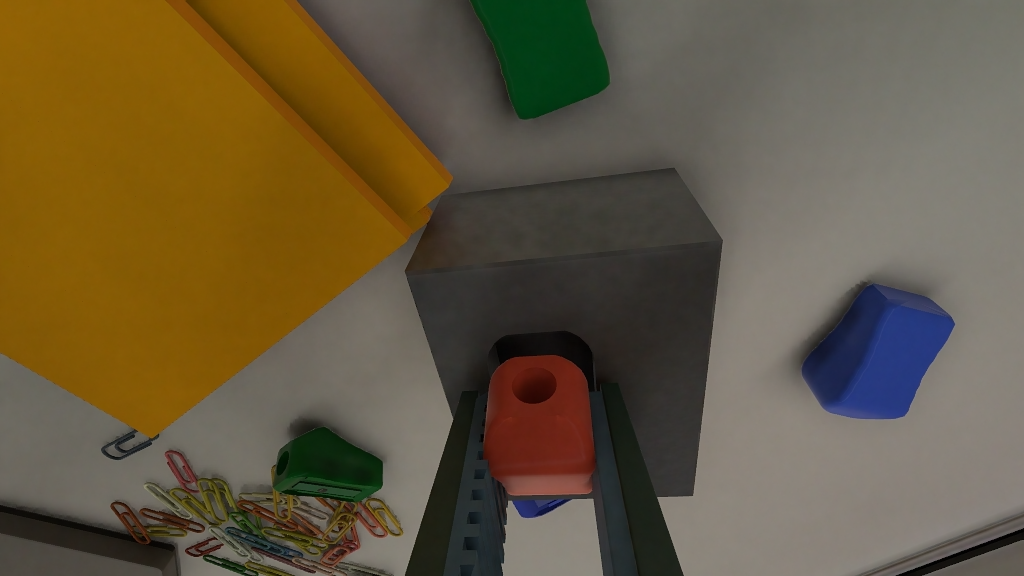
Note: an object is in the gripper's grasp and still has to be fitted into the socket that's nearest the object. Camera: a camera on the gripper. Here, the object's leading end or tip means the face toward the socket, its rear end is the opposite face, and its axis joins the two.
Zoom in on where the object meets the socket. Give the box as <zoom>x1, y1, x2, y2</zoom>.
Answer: <zoom>400, 290, 670, 560</zoom>
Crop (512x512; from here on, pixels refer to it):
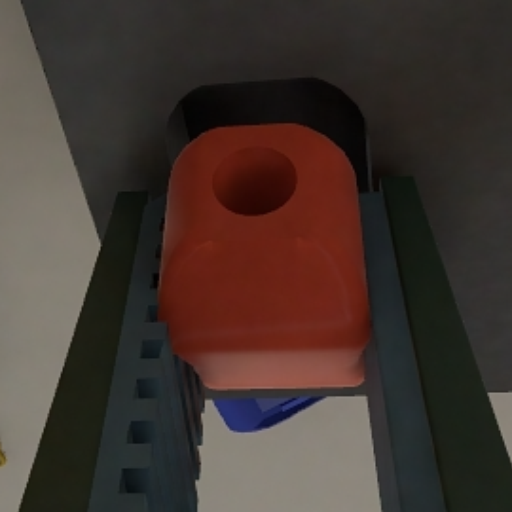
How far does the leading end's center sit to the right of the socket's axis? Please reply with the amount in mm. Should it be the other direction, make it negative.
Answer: -0.6
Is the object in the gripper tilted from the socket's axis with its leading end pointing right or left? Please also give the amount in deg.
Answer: Left, 1°
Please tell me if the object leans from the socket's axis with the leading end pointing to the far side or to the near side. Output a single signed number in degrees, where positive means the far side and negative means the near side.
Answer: -6
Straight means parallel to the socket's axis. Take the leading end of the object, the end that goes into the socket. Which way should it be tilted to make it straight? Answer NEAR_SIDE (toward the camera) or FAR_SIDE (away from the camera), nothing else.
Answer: FAR_SIDE
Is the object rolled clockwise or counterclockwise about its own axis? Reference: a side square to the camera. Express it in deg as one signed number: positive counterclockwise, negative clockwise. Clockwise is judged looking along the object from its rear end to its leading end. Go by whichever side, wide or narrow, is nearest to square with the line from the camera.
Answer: 5
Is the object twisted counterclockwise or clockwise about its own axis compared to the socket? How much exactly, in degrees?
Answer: Clockwise, 1°
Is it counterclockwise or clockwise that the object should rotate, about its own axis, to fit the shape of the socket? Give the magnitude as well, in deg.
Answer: Counterclockwise, 1°
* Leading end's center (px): (270, 227)
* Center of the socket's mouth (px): (276, 206)
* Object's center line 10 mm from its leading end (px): (271, 310)
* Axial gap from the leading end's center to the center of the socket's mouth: 2.8 mm
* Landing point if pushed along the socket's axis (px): (270, 209)
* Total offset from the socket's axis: 0.8 mm
